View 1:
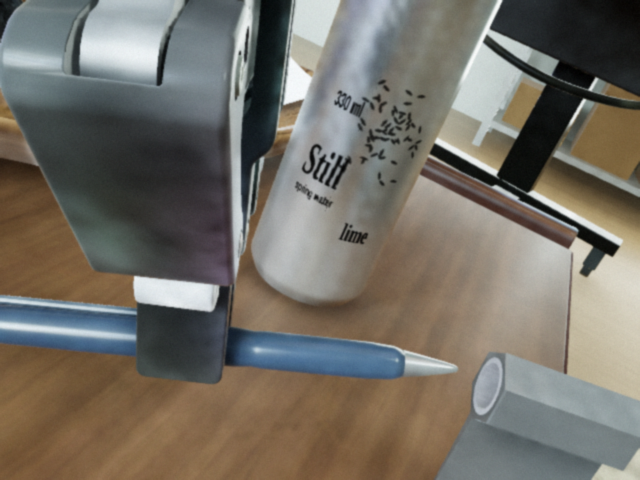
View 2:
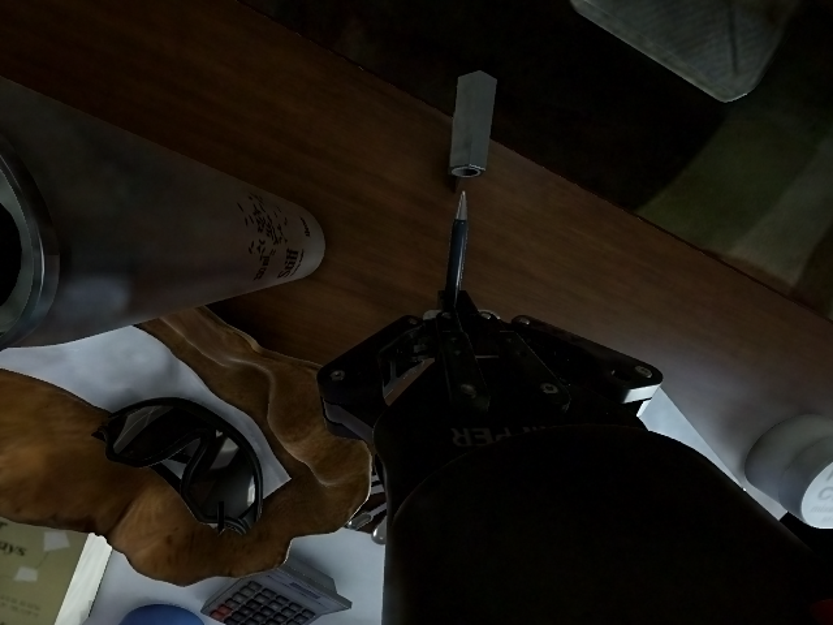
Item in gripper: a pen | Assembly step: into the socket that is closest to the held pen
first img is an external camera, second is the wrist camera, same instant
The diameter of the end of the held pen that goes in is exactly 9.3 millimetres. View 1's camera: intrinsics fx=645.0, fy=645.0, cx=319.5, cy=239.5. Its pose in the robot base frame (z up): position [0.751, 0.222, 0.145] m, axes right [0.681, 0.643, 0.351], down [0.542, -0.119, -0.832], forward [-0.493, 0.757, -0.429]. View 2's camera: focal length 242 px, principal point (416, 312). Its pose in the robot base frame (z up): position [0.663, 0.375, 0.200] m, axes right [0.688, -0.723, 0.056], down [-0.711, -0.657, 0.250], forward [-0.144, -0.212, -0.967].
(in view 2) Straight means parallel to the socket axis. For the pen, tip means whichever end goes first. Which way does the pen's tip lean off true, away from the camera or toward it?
Toward
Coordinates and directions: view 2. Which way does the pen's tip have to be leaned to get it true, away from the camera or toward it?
Away
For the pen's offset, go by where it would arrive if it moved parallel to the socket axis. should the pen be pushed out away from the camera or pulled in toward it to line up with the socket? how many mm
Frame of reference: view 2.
pushed out away from the camera, 1.7 mm
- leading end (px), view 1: (458, 369)
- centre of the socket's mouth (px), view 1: (487, 385)
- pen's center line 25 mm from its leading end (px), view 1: (365, 359)
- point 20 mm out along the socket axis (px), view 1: (419, 361)
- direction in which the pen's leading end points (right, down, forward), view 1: [0.99, 0.11, 0.04]
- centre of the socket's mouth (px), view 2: (465, 172)
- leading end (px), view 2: (463, 190)
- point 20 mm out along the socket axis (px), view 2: (461, 211)
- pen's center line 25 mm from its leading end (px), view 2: (458, 236)
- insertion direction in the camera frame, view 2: [0.07, -0.97, -0.25]
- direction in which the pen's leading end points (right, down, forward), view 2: [0.03, -0.88, -0.48]
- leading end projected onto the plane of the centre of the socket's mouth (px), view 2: (465, 171)
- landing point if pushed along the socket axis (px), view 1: (490, 380)
